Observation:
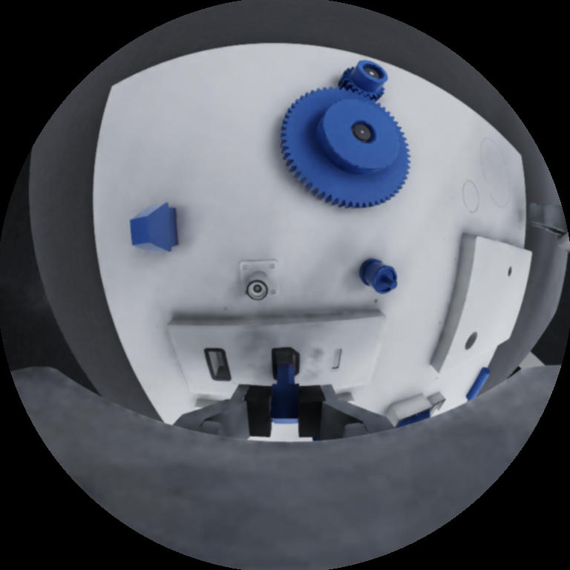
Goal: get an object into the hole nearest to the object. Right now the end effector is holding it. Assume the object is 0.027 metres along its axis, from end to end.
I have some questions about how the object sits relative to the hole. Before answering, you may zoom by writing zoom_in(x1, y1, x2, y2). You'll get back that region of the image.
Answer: zoom_in(240, 330, 350, 440)
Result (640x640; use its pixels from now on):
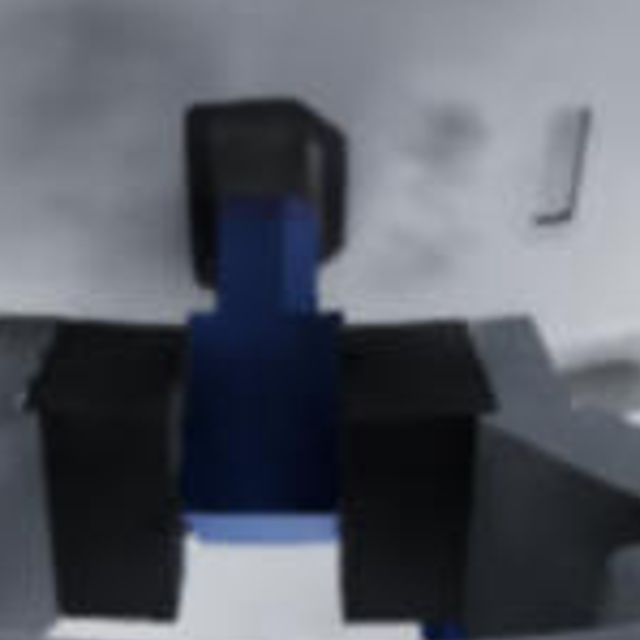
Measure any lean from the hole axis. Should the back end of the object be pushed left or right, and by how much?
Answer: Right, 6°
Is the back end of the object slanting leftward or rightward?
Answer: It slants leftward.
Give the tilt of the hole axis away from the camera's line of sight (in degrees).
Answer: 41°
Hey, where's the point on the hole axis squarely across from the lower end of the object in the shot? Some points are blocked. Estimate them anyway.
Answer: [270, 229]
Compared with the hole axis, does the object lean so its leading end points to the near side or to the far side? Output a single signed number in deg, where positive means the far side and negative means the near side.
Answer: -26
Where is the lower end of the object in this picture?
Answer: [270, 232]
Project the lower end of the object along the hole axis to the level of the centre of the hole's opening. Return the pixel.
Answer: [267, 202]
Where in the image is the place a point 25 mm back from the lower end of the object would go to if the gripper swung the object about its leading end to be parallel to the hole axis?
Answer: [296, 455]
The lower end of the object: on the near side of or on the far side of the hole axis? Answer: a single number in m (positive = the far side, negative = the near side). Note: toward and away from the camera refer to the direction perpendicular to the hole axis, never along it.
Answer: 0.0003
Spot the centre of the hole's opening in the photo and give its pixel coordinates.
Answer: [266, 199]
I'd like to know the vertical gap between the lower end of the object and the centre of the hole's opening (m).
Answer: 0.0042 m
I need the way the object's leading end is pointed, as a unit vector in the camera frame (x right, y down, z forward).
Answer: [0.01, -0.69, 0.72]
